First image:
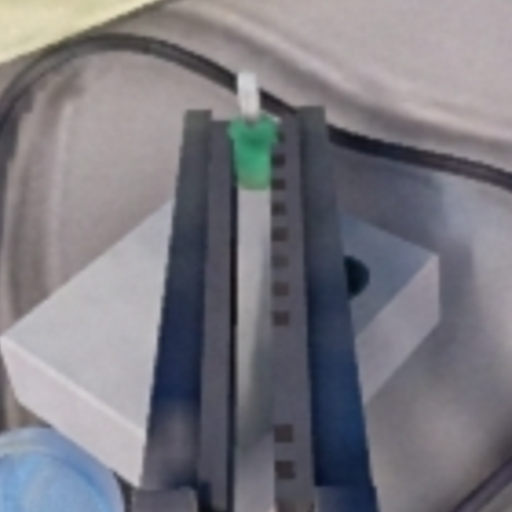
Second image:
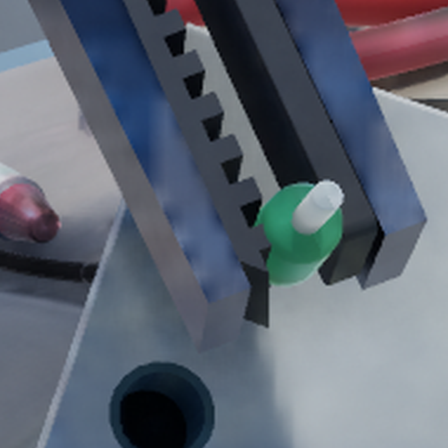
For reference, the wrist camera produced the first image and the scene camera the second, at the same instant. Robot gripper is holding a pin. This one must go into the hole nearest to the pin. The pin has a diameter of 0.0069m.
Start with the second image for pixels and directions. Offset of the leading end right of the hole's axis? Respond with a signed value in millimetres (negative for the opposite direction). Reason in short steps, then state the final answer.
Leading end at [281, 247], hole at [162, 414]
Gap along the axis ≈ 26.0 mm
Pushed straight in, it lands at [221, 315]
Its miss has a component of 60.7 px right
Scale that way ≈ 10.2 px/mm
Offset = 60.7 / 10.2 = 6.0 mm
=> 6.0
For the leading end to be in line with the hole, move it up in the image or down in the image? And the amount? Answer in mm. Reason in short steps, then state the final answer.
Leading end at [281, 247], hole at [162, 414]
Gap along the axis ≈ 26.0 mm
Pushed straight in, it lands at [221, 315]
Its miss has a component of 99.2 px up in the image
Scale that way ≈ 10.11 px/mm
Offset = 99.2 / 10.11 = 9.8 mm
=> 9.8 mm down
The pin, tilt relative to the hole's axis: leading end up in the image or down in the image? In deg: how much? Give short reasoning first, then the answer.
Leading end at [281, 247]
10 mm back along its center line: [308, 217]
If it were straight, that would be at [310, 214]
The difference has a component of 2.6 px down in the image
At about 12.46 px/mm, that's 2.6 / 12.46 = 0.2 mm
Its tail end leans asin(0.2 / 10) = 1° that way, so its leading end points up in the image
=> 1 deg up
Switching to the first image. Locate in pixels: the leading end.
[257, 178]
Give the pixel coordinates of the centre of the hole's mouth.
[335, 277]
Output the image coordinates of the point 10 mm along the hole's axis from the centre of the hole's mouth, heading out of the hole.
[330, 227]
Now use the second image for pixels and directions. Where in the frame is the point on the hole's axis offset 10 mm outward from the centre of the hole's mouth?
[179, 396]
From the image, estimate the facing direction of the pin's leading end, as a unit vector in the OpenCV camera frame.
[-0.03, 0.10, 0.99]
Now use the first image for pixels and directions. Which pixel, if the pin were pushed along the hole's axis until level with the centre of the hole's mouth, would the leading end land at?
[277, 315]
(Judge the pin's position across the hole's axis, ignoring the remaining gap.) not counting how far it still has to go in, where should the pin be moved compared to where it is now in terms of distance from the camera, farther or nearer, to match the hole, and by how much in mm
farther, 6.6 mm
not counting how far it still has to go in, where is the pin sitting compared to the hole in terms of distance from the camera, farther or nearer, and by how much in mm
nearer, 6.6 mm
